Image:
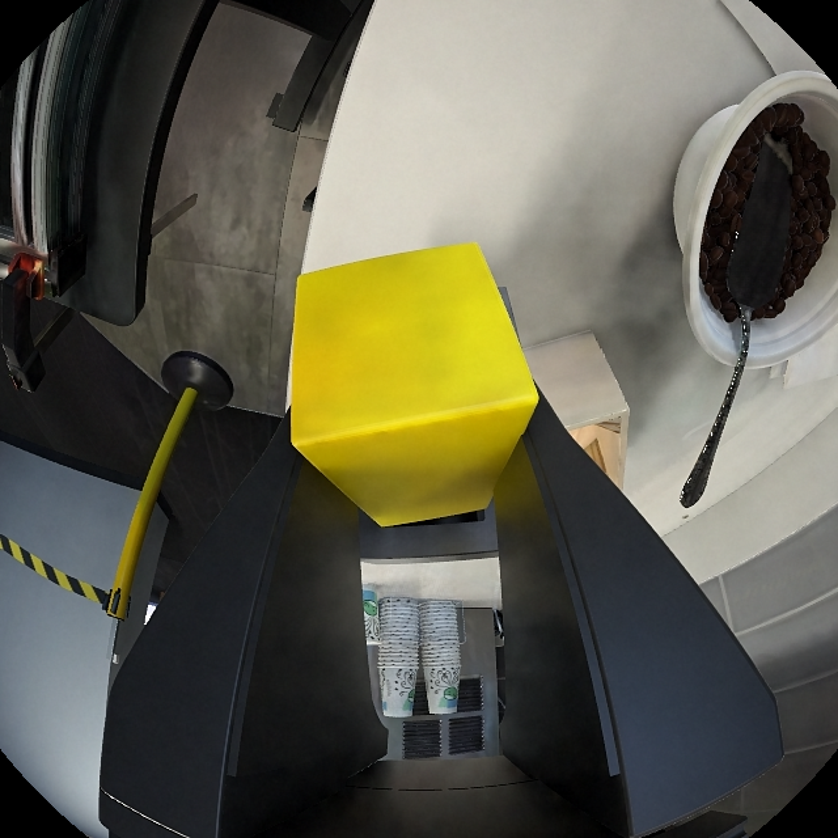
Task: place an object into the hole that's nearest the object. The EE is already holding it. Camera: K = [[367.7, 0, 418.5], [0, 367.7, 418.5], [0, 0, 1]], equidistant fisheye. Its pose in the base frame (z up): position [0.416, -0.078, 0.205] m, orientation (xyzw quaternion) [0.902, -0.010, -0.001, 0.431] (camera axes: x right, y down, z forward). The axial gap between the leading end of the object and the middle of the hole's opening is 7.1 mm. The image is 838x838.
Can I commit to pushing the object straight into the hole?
No. Twist the object 6° clockwise, as seen from its tail end. Then push it straight in.
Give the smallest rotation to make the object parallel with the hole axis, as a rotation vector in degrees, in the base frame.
[1, 0, 0]
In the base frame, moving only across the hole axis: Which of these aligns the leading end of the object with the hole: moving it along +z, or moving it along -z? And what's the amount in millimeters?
0.2 mm -z
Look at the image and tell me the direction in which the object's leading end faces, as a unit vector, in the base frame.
[0.07, -0.97, -0.23]
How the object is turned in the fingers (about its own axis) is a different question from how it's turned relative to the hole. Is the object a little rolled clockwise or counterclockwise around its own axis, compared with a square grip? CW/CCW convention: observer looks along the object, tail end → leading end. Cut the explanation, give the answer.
counterclockwise
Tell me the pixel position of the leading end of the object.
(425, 467)
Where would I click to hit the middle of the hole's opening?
(428, 473)
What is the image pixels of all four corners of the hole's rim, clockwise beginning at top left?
(377, 430), (475, 422), (485, 520), (378, 527)
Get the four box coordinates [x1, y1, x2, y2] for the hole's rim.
[377, 422, 485, 527]
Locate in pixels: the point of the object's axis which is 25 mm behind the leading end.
(417, 432)
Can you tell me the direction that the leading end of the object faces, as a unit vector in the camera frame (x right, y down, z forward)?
[0.09, 0.43, 0.90]
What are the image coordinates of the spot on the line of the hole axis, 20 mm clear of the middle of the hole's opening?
(423, 451)
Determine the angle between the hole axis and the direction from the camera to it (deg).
16
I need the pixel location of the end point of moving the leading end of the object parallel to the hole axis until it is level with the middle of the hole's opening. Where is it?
(427, 474)
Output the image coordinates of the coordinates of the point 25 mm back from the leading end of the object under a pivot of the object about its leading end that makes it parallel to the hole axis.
(417, 433)
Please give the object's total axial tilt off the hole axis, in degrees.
1
